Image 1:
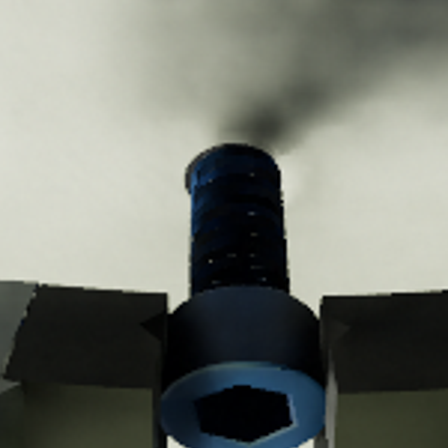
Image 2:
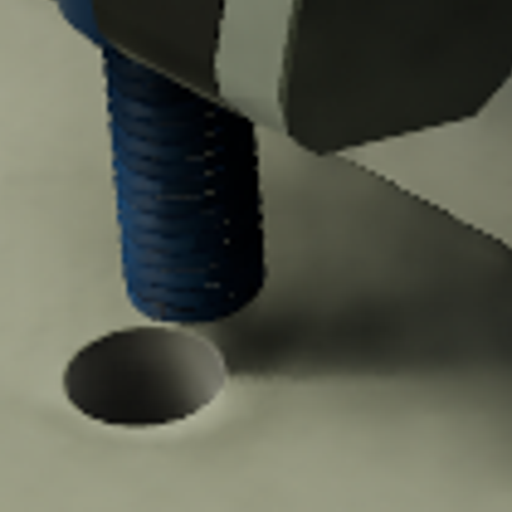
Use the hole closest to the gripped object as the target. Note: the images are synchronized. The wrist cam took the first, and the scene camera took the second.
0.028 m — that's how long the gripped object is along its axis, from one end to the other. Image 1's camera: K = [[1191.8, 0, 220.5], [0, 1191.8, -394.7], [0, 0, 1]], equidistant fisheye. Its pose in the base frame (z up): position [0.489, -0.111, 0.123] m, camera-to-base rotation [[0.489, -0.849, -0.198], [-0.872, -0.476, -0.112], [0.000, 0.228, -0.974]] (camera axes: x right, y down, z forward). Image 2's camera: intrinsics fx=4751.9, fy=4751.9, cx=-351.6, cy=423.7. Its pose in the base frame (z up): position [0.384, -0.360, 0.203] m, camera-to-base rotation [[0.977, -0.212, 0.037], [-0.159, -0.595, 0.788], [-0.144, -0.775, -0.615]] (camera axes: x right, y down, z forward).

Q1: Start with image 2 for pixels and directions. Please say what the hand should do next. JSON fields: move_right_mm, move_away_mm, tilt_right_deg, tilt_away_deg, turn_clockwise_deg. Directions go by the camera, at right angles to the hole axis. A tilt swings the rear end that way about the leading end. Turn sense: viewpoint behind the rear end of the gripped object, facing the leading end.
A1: {"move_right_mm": -3.4, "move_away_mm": -2.6, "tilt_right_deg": 0, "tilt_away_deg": 0, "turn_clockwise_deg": 0}
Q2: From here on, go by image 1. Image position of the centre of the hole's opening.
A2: [233, 180]
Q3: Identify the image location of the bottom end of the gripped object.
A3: [235, 175]
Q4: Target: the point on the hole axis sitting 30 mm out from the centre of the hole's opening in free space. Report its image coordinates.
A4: [236, 425]
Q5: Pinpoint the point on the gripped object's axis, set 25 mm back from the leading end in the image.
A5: [242, 384]
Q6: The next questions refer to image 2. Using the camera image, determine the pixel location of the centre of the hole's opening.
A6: [144, 374]
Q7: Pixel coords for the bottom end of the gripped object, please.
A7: [195, 281]
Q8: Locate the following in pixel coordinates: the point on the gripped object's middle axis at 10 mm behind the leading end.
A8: [183, 139]
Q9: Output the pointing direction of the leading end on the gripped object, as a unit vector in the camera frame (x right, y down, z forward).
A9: [0.14, 0.77, 0.62]
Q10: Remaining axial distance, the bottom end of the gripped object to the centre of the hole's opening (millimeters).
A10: 4.3 mm
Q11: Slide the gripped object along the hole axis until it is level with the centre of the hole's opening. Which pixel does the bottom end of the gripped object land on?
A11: [200, 340]
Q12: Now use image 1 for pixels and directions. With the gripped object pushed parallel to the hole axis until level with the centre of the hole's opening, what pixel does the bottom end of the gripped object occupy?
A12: [235, 146]
